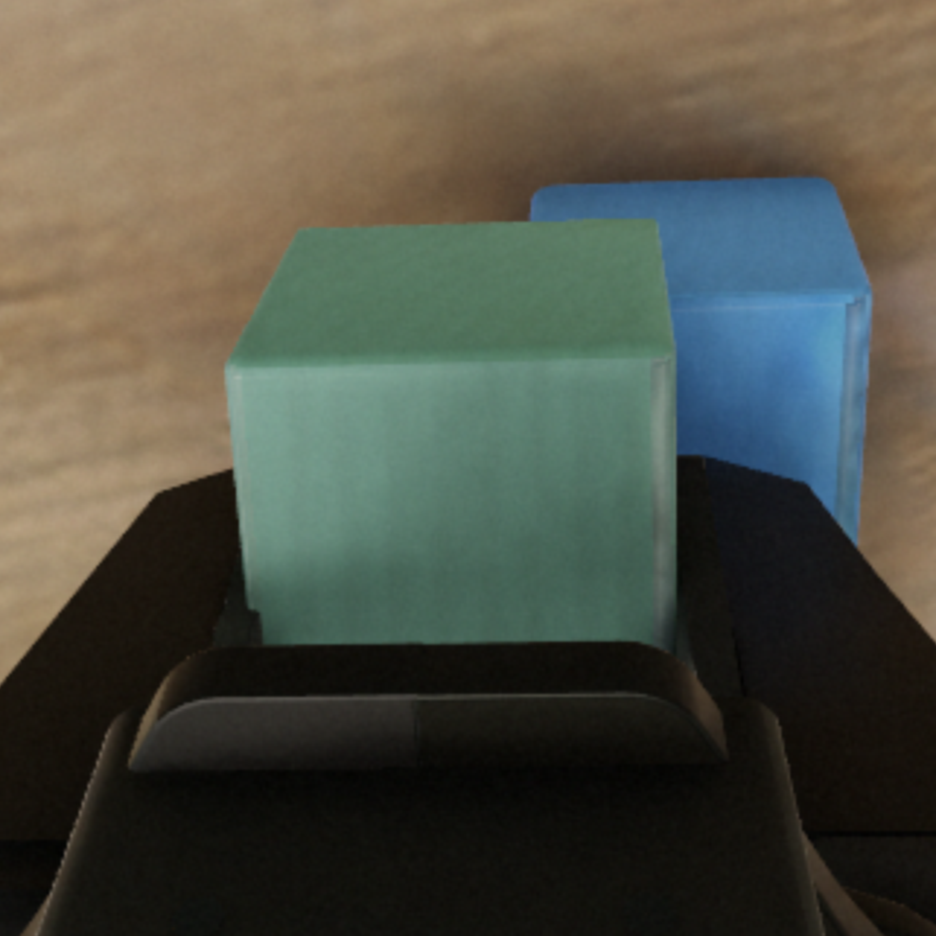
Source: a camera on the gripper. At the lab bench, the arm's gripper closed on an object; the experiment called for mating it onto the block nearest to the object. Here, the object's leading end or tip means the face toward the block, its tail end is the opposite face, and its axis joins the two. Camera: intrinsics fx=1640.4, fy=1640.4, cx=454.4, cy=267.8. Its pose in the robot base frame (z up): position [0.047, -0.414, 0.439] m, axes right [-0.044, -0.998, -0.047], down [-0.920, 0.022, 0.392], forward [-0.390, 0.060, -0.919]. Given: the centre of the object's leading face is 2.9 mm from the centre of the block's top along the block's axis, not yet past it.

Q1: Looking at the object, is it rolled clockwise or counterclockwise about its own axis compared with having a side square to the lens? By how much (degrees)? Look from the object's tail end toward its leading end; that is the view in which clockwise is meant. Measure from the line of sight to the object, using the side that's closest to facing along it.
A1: Counterclockwise, 5°
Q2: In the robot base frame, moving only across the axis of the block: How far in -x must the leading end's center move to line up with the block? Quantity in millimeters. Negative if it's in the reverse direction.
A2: 6.9
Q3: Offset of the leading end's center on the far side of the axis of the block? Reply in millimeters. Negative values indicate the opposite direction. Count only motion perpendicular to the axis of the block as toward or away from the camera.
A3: -7.5
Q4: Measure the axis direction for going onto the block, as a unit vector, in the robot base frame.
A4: [0.00, 0.00, -1.00]
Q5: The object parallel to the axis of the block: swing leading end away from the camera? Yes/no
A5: No
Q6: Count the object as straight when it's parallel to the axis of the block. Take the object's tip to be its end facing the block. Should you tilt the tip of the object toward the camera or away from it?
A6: toward
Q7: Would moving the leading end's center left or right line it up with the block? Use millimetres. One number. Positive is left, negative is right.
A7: -18.1
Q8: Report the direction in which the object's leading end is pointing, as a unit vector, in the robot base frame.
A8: [-0.07, 0.01, -1.00]
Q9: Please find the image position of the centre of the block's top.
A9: (693, 597)
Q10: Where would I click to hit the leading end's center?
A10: (488, 552)
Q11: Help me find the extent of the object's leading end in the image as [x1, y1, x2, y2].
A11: [294, 215, 660, 842]
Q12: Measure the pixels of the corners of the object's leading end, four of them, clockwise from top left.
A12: (294, 225), (657, 215), (660, 840), (343, 842)
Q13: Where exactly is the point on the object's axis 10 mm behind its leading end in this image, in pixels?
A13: (486, 610)
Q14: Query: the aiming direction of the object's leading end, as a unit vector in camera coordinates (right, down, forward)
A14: [0.04, -0.32, 0.95]
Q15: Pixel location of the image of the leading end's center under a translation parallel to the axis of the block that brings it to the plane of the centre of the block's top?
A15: (489, 534)
